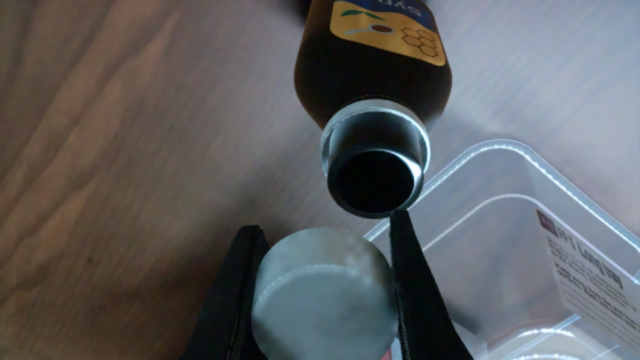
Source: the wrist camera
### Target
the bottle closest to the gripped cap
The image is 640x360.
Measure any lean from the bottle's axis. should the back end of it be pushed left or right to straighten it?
left

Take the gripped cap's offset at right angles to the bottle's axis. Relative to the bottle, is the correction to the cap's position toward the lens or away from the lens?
Toward the lens

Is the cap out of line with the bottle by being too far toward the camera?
No

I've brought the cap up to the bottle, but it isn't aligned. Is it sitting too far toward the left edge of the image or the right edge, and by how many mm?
The left edge, 11 mm

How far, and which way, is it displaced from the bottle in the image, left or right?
11 mm left

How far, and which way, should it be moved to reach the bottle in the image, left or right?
11 mm right

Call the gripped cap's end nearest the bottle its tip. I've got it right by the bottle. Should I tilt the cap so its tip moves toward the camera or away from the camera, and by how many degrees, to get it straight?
Tip toward the camera, 10.3°

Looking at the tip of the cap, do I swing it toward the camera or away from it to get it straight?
Toward
